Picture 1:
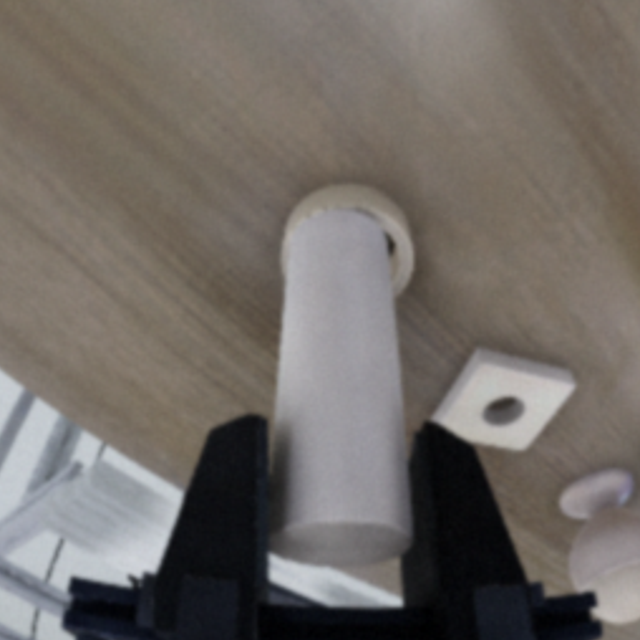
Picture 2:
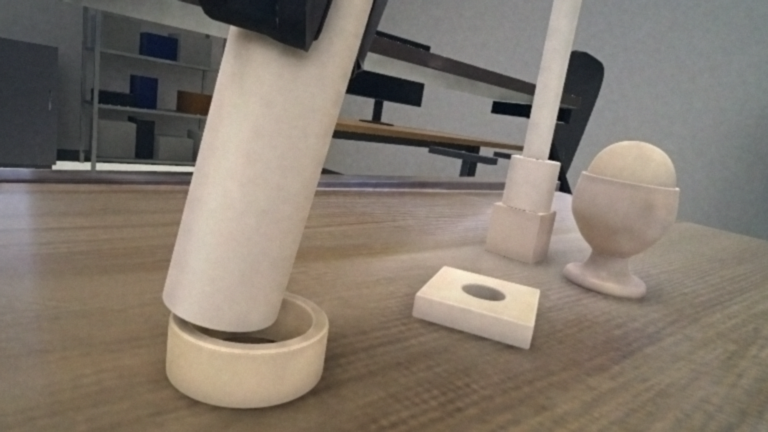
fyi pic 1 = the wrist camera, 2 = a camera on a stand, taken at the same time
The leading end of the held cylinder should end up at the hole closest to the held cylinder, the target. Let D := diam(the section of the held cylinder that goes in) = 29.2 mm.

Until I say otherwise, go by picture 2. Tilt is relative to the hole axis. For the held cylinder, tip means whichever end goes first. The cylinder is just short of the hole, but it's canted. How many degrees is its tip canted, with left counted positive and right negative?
+9°
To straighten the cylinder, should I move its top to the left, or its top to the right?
Top to the left
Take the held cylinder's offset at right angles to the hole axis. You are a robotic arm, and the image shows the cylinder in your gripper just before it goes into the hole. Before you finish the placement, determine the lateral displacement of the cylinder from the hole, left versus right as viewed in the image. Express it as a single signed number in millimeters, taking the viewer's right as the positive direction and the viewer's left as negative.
-8 mm
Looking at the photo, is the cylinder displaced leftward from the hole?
Yes
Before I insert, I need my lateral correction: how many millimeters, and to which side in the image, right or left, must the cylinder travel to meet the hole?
8 mm, right
